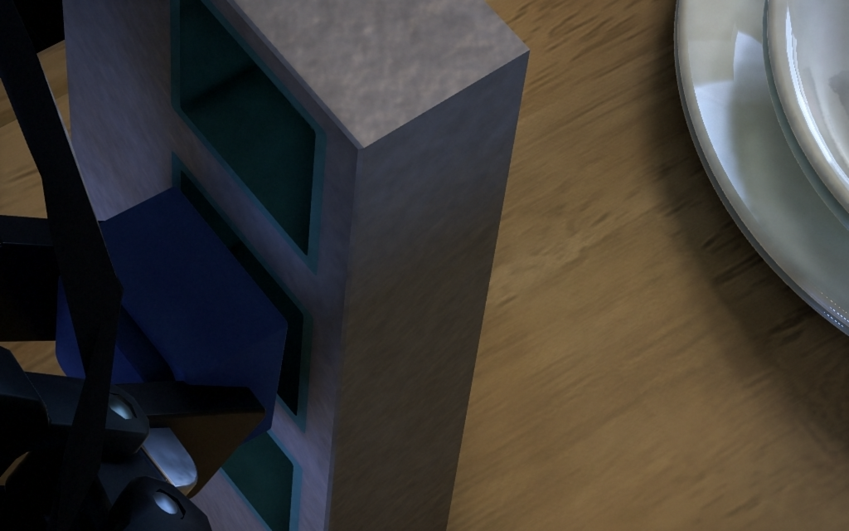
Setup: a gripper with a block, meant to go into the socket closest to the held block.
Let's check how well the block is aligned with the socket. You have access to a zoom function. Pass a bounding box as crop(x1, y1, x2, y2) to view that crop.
crop(0, 20, 470, 490)
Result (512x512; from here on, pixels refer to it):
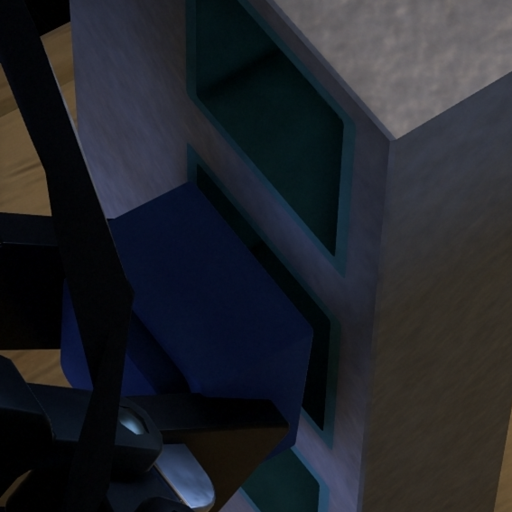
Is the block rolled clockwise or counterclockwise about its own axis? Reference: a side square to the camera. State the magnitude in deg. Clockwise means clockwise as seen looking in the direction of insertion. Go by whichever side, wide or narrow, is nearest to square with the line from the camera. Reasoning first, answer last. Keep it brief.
Across its leading end, its midline runs from [185, 239] to [306, 389]
Square to the camera, that would run from [194, 219] to [294, 407]
So it's rolled about 27° counterclockwise
So: counterclockwise, 27 deg
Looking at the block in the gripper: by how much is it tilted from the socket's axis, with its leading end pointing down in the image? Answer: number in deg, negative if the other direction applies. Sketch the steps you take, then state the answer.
Leading end at [244, 313]
20 mm back along its center line: [131, 373]
If it were straight, that would be at [133, 381]
The difference has a component of 7.1 px up in the image
At about 6.86 px/mm, that's 7.1 / 6.86 = 1.0 mm
Its rear end leans asin(1.0 / 20) = 3° that way, so its leading end points down in the image
So: +3
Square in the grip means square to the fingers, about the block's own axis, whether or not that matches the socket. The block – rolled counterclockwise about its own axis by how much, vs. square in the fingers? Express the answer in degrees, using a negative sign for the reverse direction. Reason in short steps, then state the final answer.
Across its leading end, its midline runs from [185, 239] to [306, 389]
Square in the fingers, that would run from [185, 237] to [305, 391]
So it's rolled about 2° counterclockwise
So: +2
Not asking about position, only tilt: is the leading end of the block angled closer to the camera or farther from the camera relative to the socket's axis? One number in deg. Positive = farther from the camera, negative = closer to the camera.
+4
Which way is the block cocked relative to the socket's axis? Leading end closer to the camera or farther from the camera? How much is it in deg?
farther, 4 deg
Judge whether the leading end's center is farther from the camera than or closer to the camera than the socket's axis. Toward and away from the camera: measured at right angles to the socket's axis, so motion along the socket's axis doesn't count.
farther
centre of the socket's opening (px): [261, 299]
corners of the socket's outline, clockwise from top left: [196, 161], [330, 320], [323, 432], [197, 280]
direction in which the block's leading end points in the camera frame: [0.79, -0.43, 0.43]
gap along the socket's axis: 2.8 mm
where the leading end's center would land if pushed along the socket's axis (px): [260, 304]
